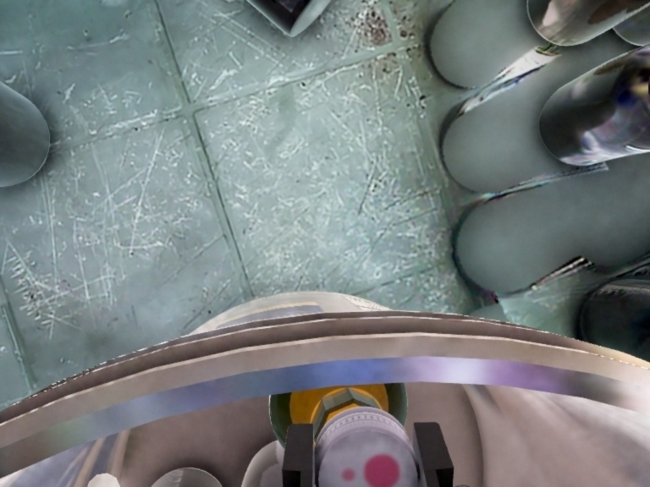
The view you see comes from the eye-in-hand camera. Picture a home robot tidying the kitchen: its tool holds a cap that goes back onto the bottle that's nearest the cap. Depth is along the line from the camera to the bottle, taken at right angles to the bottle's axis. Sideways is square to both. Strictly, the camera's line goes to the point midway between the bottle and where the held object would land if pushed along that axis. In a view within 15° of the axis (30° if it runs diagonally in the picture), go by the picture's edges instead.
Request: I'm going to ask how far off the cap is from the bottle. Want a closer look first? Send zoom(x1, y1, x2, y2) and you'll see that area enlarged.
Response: zoom(270, 307, 450, 487)
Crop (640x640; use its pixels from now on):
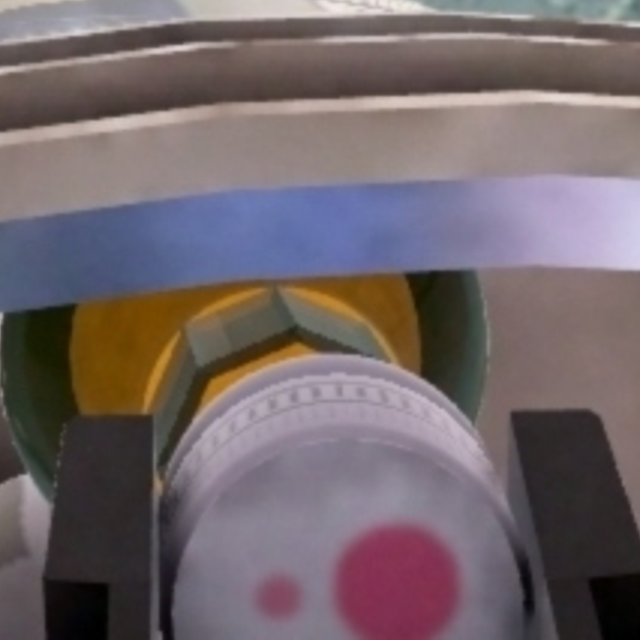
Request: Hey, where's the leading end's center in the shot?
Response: (330, 526)
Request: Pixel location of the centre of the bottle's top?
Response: (294, 466)
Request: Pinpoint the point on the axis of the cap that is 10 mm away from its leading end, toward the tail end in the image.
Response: (339, 571)
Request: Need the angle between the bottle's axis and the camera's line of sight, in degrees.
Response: 19
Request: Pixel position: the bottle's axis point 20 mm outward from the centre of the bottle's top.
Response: (332, 548)
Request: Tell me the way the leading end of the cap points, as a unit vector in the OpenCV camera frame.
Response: [-0.01, -0.01, 1.00]
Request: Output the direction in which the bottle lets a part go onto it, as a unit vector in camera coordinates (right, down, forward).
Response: [-0.10, 0.01, 1.00]
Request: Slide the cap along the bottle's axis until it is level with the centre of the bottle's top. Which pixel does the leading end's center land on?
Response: (325, 515)
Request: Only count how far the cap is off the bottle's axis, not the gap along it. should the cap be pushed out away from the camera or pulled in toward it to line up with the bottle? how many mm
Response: pulled in toward the camera, 5.0 mm
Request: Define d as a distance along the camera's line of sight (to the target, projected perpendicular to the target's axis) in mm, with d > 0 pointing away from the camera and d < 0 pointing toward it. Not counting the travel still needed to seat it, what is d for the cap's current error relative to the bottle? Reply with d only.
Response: 5.0
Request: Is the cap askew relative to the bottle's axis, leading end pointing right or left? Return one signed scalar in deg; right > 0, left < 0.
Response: 5
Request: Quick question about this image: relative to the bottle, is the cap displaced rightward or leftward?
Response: It's displaced rightward.
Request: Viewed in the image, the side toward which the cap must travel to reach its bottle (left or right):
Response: Left
